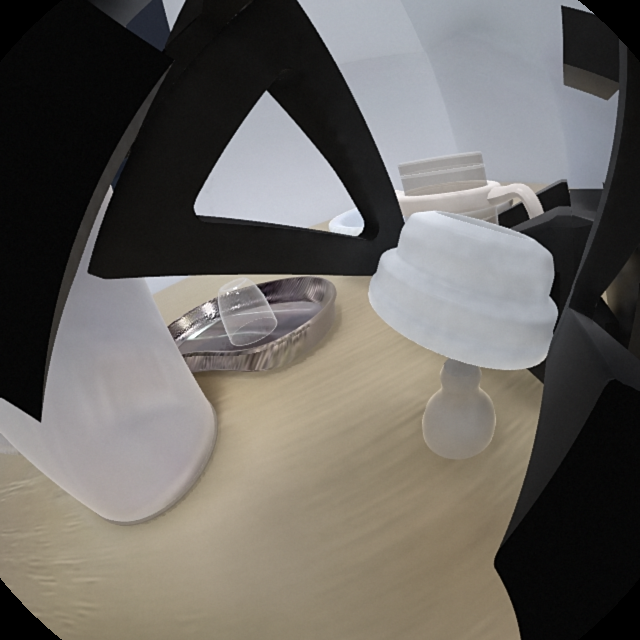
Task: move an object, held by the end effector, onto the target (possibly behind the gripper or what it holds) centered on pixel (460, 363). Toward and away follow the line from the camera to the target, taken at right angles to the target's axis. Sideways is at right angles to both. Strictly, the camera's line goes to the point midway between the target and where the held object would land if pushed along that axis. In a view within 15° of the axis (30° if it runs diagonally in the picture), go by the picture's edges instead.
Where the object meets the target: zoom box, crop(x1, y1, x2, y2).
crop(310, 170, 580, 440)
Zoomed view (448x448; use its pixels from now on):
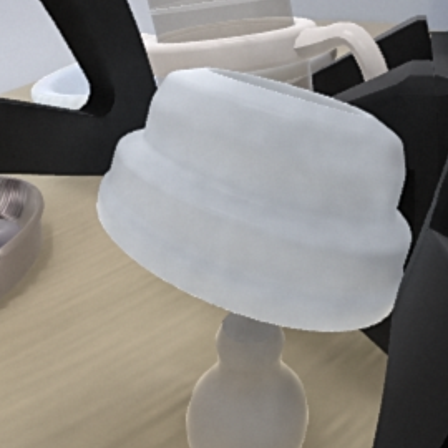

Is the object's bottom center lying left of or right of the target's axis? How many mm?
right, 1 mm

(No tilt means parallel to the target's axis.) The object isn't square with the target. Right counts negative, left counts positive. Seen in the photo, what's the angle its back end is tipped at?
-20°

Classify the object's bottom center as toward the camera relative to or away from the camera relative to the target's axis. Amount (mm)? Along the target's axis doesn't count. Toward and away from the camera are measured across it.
away, 6 mm

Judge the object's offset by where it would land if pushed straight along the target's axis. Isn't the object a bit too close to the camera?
No

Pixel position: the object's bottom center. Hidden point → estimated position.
[251, 234]

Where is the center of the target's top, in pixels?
[249, 320]

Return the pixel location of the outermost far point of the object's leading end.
[242, 185]

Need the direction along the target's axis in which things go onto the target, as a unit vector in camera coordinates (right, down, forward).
[0.29, 0.85, 0.44]

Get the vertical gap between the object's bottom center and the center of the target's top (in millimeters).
13 mm

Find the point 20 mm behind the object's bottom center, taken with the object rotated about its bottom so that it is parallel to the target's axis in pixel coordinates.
[239, 113]
